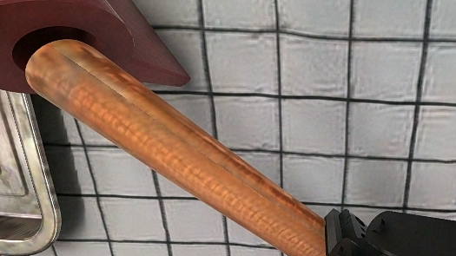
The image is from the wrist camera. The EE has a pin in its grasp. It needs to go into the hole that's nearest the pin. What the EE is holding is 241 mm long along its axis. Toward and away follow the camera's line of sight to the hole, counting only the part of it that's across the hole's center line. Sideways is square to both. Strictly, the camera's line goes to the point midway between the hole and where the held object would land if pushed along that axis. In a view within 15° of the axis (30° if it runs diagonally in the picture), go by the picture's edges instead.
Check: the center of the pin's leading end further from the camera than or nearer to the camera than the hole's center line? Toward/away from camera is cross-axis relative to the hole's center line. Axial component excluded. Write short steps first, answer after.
Leading end at (62, 67), hole at (62, 55)
Gap along the axis ≈ 6.0 mm
Pushed straight in, it lands at (48, 51)
Its miss has a component of 6.9 px nearer to the camera
Scale that way ≈ 2.27 px/mm
Offset = 6.9 / 2.27 = 3.0 mm
So: nearer
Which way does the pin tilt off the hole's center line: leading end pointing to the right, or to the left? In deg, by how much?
17 degrees left
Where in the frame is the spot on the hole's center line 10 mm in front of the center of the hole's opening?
(83, 79)
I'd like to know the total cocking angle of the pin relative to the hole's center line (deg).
17
